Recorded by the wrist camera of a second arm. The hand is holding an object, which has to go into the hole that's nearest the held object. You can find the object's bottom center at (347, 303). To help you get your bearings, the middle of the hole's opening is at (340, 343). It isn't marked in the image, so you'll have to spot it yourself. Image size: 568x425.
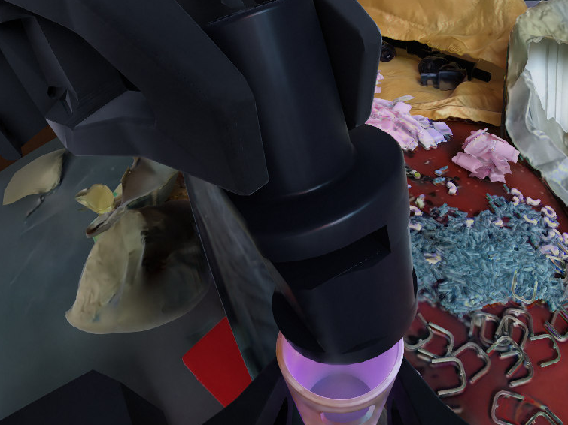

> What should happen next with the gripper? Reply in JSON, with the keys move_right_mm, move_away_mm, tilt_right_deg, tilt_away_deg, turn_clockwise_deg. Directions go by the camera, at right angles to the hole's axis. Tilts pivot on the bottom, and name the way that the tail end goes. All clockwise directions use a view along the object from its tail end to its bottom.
{"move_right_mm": -1.5, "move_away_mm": 0.6, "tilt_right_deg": 12, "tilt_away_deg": -4, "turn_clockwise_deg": 0}

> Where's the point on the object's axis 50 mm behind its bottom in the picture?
(252, 31)

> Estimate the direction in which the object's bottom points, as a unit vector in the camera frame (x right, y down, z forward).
[0.22, 0.63, 0.75]

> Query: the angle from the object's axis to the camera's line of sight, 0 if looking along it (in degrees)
37.7 degrees

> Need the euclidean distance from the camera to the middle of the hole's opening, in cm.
8.5 cm

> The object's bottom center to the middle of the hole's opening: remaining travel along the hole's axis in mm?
19.1 mm

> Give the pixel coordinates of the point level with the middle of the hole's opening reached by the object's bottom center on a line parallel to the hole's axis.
(346, 345)

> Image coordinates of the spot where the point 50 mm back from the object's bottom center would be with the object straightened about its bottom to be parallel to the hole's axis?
(352, 21)
